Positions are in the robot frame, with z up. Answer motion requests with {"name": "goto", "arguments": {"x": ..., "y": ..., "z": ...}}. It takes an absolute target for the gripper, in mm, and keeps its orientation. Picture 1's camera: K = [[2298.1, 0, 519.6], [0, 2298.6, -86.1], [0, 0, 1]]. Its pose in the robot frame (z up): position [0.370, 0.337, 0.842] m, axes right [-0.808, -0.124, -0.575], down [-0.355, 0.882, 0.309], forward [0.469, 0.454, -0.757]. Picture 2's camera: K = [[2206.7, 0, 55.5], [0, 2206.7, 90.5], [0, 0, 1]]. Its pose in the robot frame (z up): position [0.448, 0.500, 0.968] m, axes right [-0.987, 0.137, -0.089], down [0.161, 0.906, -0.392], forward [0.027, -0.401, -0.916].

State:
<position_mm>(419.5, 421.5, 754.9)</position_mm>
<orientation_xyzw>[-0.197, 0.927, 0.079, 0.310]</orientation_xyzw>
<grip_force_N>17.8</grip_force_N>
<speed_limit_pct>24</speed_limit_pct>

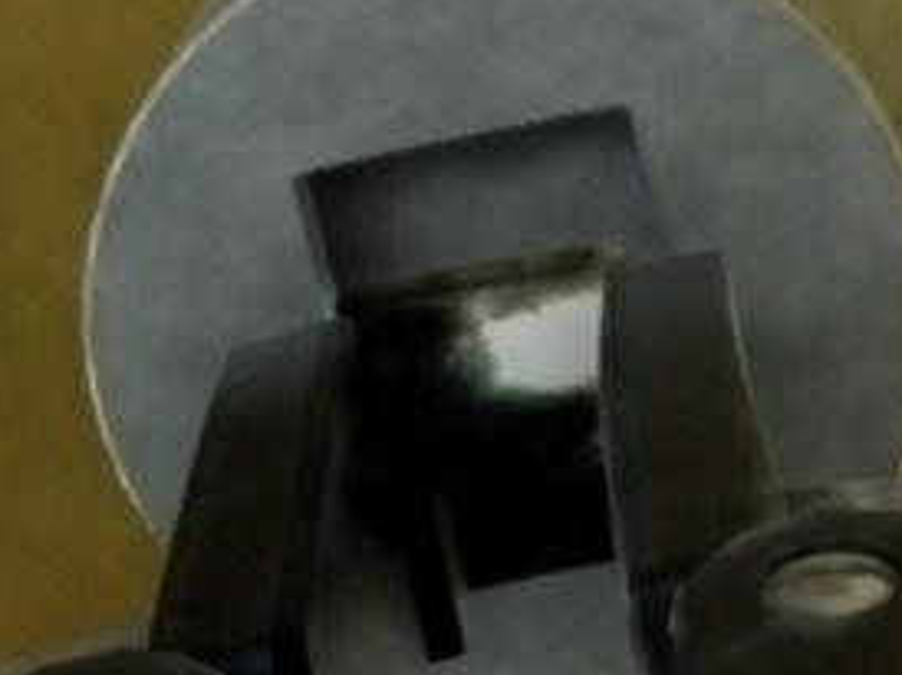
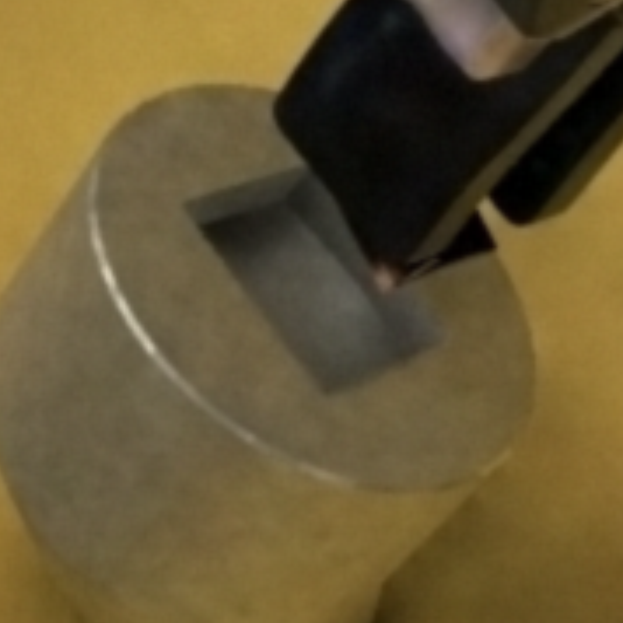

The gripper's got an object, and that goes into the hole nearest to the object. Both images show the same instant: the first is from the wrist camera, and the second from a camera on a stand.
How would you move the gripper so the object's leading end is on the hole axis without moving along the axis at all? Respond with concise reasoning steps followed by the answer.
Now at (419.5, 421.5, 754.9)
Move by (0.4, 0.4, 0.4)
x: 419.5 + 0.4 = 419.9
y: 421.5 + 0.4 = 421.9
z: 754.9 + 0.4 = 755.3
Answer: {"name": "goto", "arguments": {"x": 419.9, "y": 421.9, "z": 755.3}}
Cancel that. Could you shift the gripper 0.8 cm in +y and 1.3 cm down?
{"name": "goto", "arguments": {"x": 419.5, "y": 429.5, "z": 741.9}}
